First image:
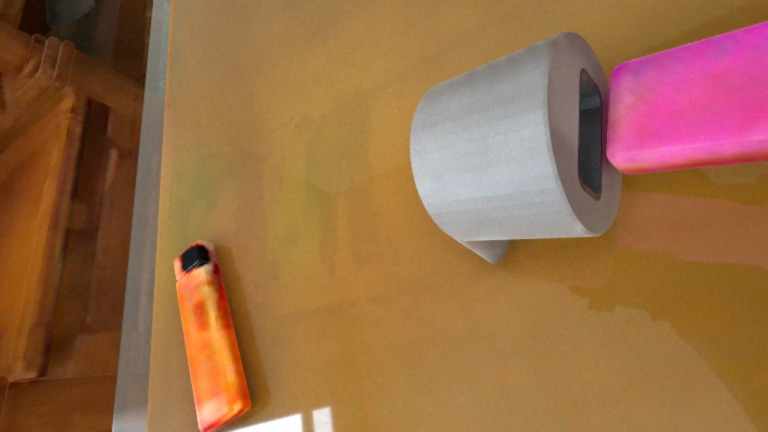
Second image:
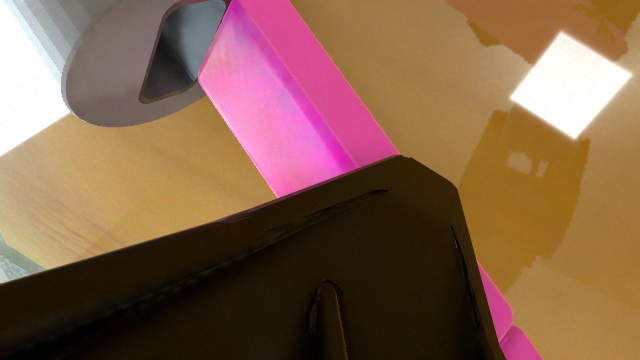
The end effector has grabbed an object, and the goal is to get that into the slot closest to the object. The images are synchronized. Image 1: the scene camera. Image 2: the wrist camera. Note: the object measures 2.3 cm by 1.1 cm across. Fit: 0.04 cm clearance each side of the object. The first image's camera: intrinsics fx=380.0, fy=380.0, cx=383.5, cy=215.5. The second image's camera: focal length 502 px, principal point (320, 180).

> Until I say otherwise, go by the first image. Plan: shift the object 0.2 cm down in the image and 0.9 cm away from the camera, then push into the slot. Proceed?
No. That move goes the wrong way. Swing the object's rear end 2.4 degrees up in the image, pivoting on its leading end. Move the object 0.2 cm down in the image and 0.9 cm toward the camera. Then guide it straight in.
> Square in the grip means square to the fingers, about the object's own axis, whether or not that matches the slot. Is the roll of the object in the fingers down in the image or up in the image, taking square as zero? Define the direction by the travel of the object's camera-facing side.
Down
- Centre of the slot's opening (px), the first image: (590, 134)
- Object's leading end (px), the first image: (612, 121)
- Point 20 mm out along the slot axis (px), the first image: (720, 106)
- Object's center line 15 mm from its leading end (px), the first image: (702, 104)
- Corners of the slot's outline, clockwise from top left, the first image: (581, 69), (601, 96), (600, 198), (578, 179)
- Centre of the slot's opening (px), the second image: (182, 52)
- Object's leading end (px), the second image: (231, 30)
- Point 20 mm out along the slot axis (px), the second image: (247, 142)
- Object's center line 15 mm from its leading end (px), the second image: (279, 99)
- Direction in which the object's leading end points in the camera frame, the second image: [-0.57, -0.81, 0.11]
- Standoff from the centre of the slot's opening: 0.2 cm
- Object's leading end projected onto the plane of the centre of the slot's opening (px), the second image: (225, 22)
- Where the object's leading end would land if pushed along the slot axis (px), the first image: (603, 123)
